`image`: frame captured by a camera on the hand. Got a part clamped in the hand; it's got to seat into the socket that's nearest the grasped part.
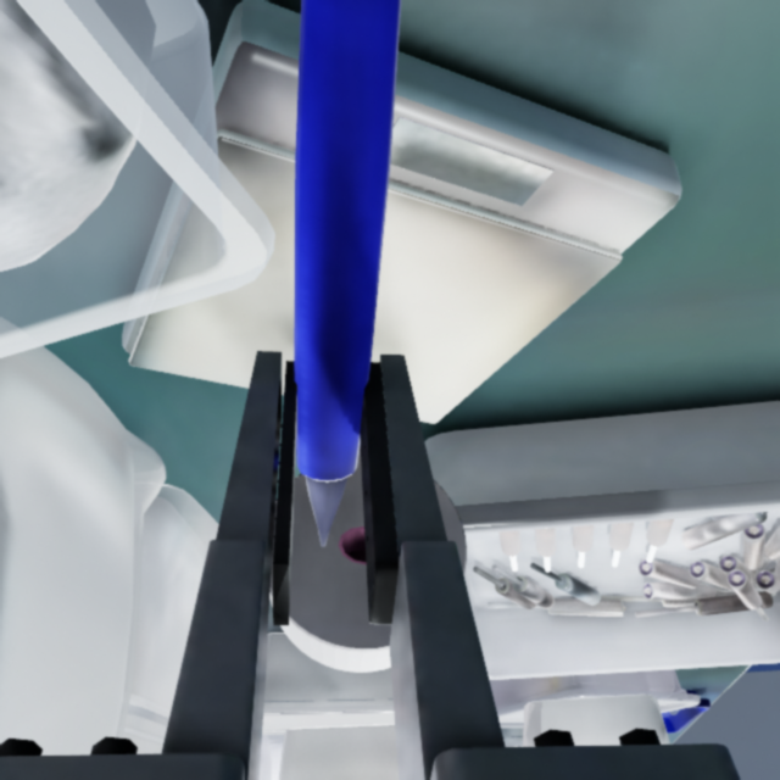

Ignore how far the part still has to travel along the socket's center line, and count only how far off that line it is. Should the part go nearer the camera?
No

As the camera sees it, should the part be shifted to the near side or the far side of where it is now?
the far side

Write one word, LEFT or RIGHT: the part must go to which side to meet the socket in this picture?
RIGHT

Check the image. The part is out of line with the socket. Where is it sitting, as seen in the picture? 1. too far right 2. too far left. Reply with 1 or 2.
2

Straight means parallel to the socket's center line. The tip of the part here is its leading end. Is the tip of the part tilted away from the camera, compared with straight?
No
